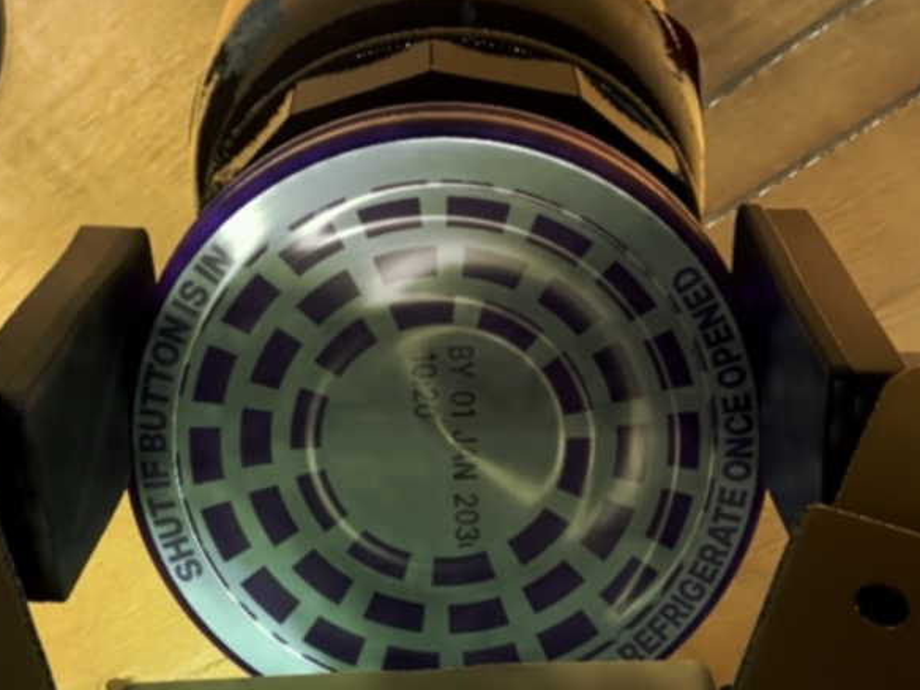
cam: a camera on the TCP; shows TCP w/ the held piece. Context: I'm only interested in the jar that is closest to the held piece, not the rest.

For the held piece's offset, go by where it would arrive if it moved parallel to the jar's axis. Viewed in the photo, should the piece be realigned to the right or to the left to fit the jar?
Right
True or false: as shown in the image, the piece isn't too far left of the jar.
False
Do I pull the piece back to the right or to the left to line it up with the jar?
right
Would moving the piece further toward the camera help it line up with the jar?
Yes
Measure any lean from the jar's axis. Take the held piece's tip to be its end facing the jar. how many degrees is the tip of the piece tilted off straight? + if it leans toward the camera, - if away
-20°
